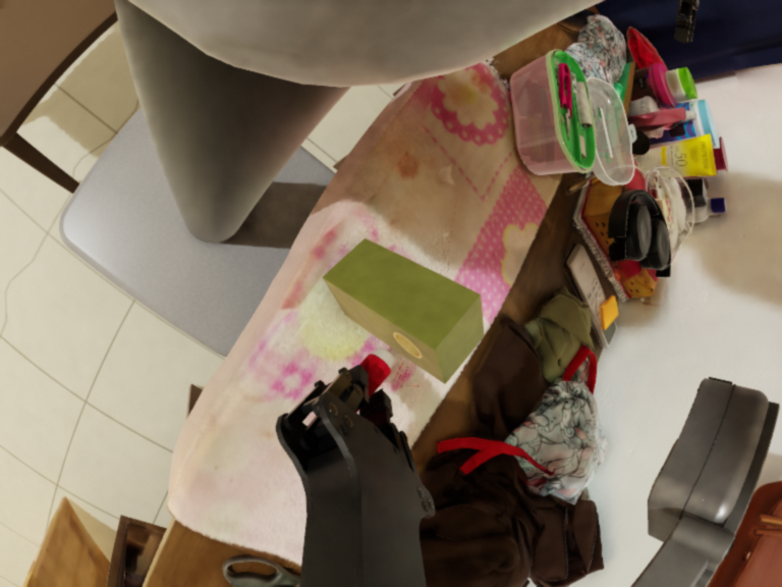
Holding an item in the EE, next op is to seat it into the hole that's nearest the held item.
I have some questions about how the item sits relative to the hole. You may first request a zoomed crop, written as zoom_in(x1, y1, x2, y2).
zoom_in(350, 310, 460, 420)
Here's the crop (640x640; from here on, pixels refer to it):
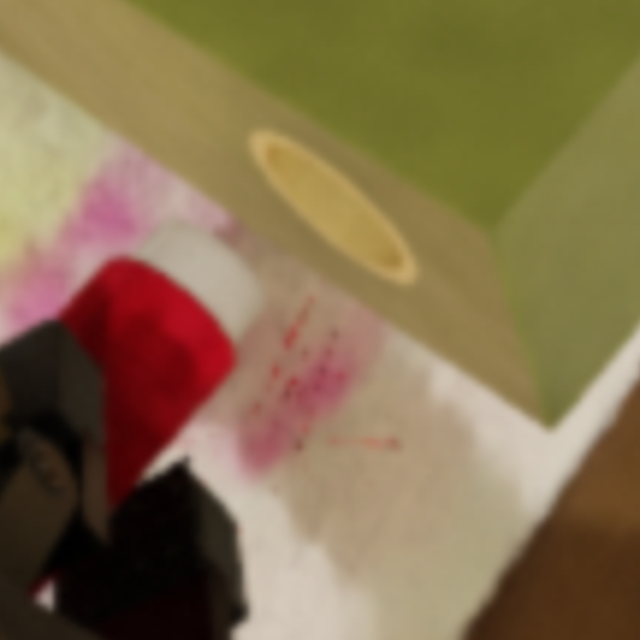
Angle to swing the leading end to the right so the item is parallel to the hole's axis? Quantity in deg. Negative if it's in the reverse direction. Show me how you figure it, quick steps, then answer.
Leading end at (214, 264)
10 mm back along its center line: (156, 330)
If it were straight, that would be at (152, 331)
The difference has a component of 2.9 px to the right
At about 9.36 px/mm, that's 2.9 / 9.36 = 0.3 mm
Its tail end leans asin(0.3 / 10) = 2° that way, so its leading end points to the left
So: +2
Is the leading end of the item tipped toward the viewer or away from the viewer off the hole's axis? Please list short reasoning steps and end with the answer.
If it were straight, the item would be seen about 78° from end-on
It's seen about 70° from end-on
Its tail end leans 78 - 70 = 8° toward the viewer, so its leading end points away from the viewer
So: Away
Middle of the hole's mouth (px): (332, 208)
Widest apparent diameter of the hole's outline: 180 px
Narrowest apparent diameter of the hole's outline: 47 px
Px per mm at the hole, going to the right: 9.6
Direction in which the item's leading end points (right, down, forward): [0.61, -0.64, 0.47]
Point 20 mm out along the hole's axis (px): (204, 348)
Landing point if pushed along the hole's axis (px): (277, 195)
